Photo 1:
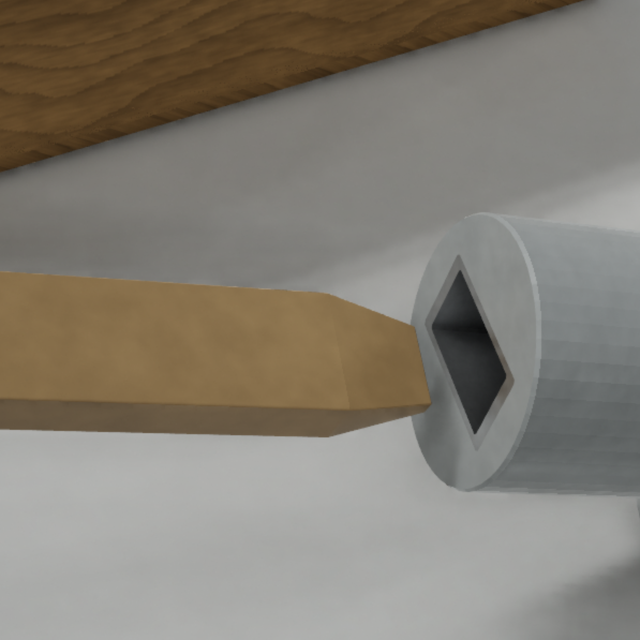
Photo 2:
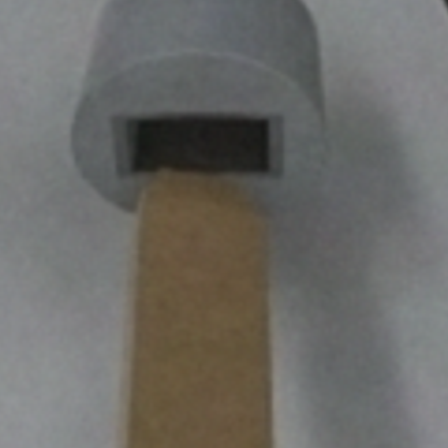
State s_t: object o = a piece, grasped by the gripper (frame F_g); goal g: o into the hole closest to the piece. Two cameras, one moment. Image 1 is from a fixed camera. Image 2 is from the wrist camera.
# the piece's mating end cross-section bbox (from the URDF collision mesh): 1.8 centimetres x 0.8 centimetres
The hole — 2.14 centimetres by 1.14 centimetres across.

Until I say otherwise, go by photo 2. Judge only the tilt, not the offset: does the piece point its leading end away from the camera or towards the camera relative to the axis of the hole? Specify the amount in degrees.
0°
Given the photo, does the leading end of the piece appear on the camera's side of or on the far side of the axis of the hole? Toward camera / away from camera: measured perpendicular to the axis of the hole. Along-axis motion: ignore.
Far side
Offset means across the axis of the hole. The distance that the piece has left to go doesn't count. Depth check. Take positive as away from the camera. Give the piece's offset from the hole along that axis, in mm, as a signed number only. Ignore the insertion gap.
+3.9
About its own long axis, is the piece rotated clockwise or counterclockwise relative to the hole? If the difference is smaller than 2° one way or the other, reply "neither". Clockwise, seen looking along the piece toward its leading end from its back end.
Clockwise
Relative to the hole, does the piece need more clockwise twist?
No.
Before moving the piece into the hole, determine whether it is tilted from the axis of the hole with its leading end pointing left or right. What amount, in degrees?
1° left
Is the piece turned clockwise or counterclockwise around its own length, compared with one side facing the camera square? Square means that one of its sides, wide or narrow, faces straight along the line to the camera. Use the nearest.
Clockwise
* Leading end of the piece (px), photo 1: (420, 368)
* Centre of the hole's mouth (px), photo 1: (467, 350)
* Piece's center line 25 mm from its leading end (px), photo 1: (250, 361)
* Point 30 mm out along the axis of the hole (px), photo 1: (263, 335)
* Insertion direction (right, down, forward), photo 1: [0.87, 0.10, 0.48]
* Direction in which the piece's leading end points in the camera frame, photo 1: [0.87, 0.08, 0.49]
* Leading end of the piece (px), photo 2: (198, 179)
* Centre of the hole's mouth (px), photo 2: (198, 145)
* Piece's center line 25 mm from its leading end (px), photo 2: (197, 262)
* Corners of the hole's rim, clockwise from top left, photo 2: (124, 119), (270, 119), (269, 172), (130, 172)
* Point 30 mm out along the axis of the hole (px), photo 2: (191, 239)
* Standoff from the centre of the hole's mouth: 5.6 mm
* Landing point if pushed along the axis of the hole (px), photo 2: (199, 163)
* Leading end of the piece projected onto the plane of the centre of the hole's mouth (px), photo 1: (456, 371)
